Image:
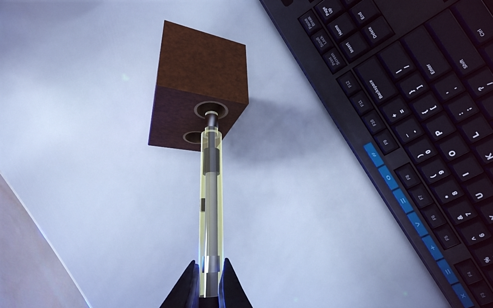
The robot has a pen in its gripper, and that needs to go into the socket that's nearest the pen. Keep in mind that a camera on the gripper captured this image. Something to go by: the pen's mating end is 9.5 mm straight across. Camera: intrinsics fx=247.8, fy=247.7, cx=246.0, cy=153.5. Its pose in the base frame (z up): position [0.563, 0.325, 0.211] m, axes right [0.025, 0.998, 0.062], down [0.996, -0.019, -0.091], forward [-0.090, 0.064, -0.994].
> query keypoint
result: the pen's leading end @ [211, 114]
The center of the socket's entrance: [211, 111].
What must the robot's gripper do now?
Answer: It's lined up and straight, so slide it straight in.
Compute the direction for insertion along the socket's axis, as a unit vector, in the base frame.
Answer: [-0.95, 0.00, -0.31]
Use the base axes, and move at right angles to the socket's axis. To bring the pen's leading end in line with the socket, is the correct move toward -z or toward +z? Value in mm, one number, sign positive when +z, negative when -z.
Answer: 0
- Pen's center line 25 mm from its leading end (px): [211, 161]
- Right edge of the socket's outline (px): [225, 111]
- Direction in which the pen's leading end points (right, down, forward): [-0.05, -0.92, 0.40]
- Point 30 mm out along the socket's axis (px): [210, 167]
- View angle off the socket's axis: 57°
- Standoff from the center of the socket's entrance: 2 mm
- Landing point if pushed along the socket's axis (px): [211, 110]
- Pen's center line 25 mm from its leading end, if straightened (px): [210, 161]
